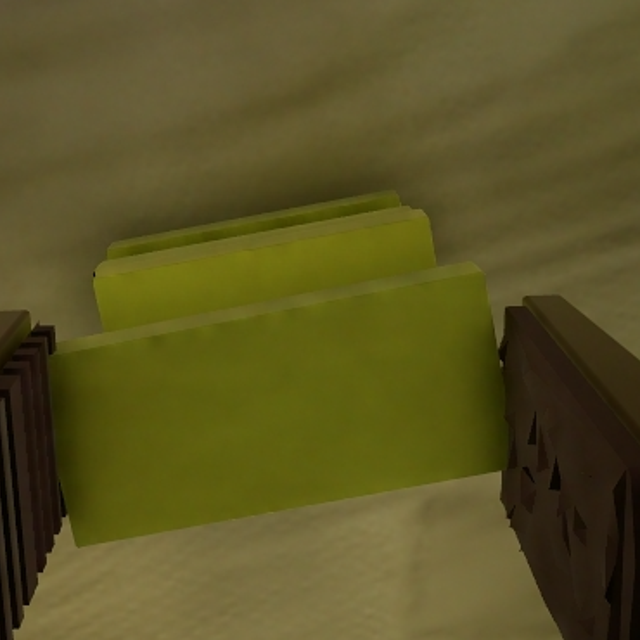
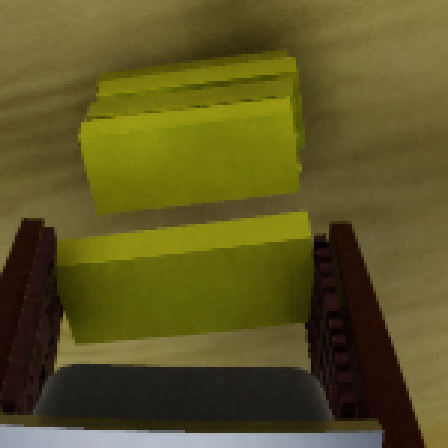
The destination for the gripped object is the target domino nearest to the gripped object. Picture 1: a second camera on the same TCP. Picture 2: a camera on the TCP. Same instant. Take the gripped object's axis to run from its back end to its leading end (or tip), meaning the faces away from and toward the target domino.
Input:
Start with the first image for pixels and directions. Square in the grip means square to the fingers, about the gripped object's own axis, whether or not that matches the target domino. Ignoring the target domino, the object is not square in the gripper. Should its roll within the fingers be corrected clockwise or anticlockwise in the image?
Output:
Clockwise
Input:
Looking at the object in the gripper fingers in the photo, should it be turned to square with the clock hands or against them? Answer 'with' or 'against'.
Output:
with
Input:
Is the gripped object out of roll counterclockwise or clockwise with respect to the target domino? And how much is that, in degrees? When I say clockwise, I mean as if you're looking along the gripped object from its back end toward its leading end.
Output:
Counterclockwise, 1 deg
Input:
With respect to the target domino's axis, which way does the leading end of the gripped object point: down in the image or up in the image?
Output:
Down
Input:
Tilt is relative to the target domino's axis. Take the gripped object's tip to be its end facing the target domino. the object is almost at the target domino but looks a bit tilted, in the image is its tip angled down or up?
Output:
its tip is angled down.
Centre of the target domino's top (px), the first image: (272, 320)
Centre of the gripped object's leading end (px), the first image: (274, 394)
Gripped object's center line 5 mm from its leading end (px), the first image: (274, 408)
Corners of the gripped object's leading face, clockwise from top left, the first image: (44, 344), (472, 259), (505, 445), (87, 522)
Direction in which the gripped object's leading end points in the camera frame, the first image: [0.05, -0.18, 0.98]
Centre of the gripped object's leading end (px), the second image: (187, 268)
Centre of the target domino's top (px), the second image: (190, 166)
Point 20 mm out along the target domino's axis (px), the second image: (189, 221)
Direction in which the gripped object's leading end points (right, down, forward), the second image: [0.07, -0.53, 0.85]
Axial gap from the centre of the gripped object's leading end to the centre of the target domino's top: 34 mm
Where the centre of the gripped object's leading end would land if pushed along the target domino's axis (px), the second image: (189, 168)
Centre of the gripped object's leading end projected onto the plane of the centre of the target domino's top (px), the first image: (273, 317)
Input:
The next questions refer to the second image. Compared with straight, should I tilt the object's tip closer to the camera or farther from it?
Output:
Farther from the camera.
